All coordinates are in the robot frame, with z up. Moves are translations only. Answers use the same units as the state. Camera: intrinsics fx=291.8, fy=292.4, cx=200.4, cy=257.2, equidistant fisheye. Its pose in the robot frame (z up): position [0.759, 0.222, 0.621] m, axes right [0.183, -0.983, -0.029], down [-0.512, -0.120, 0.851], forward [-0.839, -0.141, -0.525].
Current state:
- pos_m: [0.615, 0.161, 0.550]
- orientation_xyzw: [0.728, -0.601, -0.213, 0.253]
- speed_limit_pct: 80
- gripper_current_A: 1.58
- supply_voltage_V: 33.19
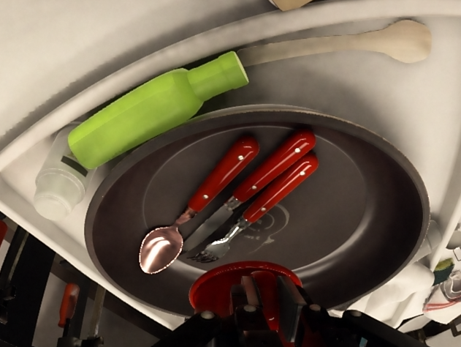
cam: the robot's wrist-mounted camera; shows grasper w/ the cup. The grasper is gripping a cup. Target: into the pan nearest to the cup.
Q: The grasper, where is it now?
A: [0.615, 0.161, 0.550]
